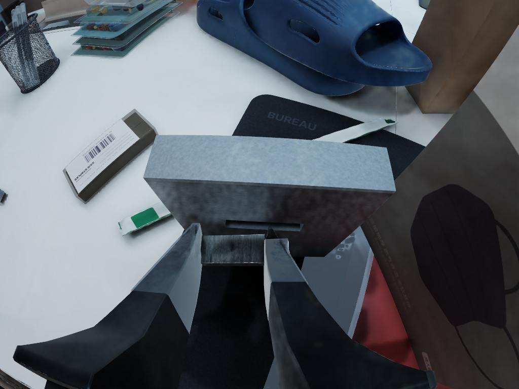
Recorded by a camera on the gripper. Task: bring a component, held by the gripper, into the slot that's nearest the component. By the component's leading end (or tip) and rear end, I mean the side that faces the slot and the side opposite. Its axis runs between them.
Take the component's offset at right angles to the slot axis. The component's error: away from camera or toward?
Away from the camera.
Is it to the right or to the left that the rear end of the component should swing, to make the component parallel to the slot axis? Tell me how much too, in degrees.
2° left
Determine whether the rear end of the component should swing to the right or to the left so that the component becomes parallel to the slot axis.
left
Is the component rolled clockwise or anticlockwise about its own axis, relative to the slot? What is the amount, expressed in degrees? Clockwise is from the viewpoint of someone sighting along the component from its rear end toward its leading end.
10° anticlockwise
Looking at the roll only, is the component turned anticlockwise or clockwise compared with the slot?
anticlockwise
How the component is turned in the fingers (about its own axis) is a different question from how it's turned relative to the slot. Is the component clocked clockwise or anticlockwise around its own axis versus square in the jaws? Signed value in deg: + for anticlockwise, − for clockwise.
10
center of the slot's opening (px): [262, 225]
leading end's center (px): [231, 236]
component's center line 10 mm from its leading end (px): [230, 259]
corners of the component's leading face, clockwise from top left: [197, 235], [264, 233], [266, 237], [202, 239]
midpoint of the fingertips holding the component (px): [231, 237]
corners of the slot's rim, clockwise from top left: [222, 219], [303, 223], [300, 231], [225, 227]
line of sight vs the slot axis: 71°
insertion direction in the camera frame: [0.05, -0.90, 0.43]
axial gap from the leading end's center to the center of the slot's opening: 5.0 mm
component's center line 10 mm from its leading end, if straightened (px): [229, 259]
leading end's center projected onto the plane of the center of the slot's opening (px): [232, 225]
